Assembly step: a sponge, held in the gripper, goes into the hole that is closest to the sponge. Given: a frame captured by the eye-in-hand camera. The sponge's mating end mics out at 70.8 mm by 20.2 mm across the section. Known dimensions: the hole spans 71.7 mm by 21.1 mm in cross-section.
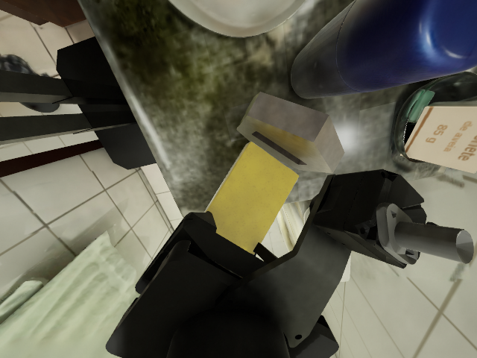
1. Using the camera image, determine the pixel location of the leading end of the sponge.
(273, 159)
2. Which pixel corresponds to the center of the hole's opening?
(279, 149)
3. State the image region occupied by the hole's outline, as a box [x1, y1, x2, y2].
[251, 130, 308, 165]
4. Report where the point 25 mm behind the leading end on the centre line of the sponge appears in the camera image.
(262, 177)
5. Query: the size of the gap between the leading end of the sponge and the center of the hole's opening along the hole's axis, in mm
13 mm
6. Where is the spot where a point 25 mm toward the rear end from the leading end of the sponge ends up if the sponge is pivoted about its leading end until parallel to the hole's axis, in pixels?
(262, 177)
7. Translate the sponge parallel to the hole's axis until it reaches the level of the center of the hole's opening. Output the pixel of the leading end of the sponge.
(278, 149)
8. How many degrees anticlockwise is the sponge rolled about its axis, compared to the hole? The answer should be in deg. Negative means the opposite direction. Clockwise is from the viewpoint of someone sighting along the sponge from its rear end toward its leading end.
0
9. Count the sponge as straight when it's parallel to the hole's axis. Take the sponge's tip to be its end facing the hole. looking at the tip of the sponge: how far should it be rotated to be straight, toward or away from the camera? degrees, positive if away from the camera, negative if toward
-6°
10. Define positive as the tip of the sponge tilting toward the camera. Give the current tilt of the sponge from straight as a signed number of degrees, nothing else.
-6
